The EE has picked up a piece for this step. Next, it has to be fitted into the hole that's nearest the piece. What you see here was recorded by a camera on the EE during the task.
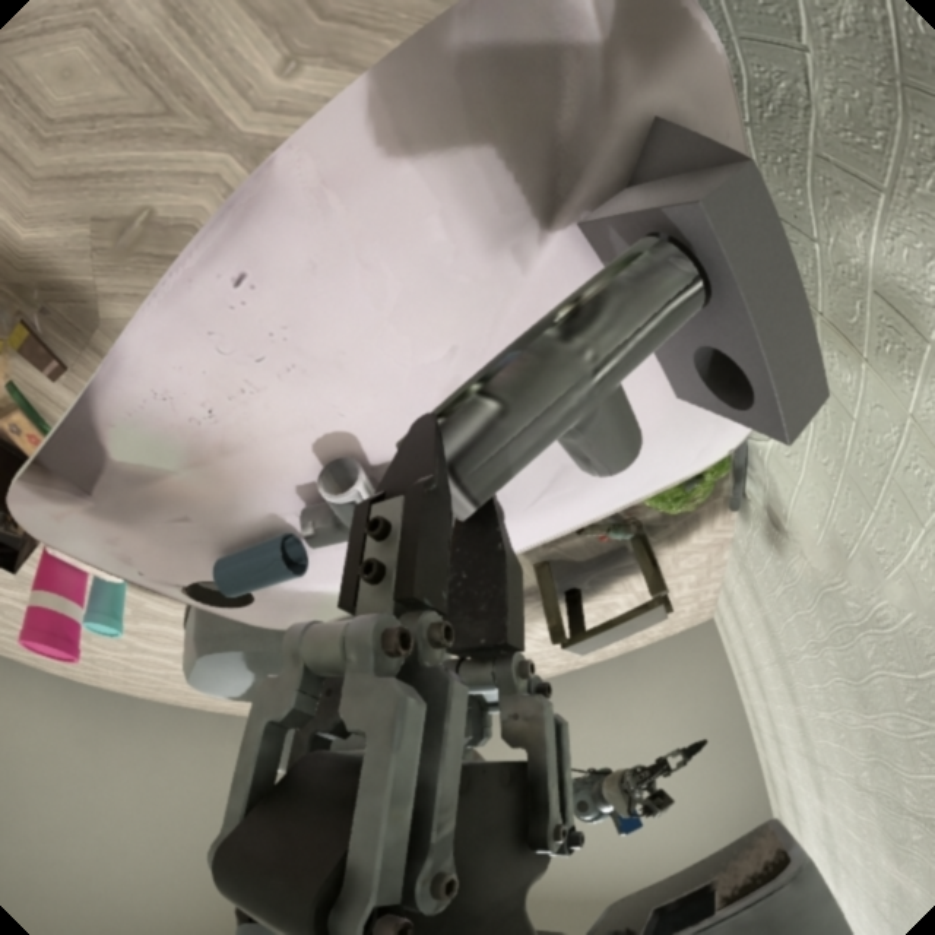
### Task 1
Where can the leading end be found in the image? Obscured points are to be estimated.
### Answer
(669, 274)
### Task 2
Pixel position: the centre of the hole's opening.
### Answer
(674, 271)
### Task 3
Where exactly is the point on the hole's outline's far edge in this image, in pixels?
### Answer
(657, 286)
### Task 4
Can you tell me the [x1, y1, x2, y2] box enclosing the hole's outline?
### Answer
[640, 232, 711, 309]
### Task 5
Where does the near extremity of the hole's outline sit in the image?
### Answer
(694, 254)
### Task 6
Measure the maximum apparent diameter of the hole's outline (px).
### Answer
93 px
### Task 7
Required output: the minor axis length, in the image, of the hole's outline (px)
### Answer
48 px
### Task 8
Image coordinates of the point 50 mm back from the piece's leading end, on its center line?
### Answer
(567, 361)
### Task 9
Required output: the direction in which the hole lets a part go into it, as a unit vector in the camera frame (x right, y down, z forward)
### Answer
[0.75, -0.66, -0.06]
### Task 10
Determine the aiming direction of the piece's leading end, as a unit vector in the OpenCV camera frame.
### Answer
[0.75, -0.66, -0.03]
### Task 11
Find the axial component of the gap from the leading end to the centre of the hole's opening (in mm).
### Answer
4.8 mm
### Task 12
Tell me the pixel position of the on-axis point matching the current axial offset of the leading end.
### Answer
(666, 278)
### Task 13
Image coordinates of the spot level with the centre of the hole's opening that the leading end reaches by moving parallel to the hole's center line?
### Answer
(677, 267)
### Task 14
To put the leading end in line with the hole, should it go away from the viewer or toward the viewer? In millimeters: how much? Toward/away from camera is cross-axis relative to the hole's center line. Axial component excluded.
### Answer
away, 3.3 mm
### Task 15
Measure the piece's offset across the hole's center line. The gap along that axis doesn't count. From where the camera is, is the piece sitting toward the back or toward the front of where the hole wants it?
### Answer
front
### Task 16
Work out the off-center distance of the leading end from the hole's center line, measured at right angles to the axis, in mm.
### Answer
3.3 mm
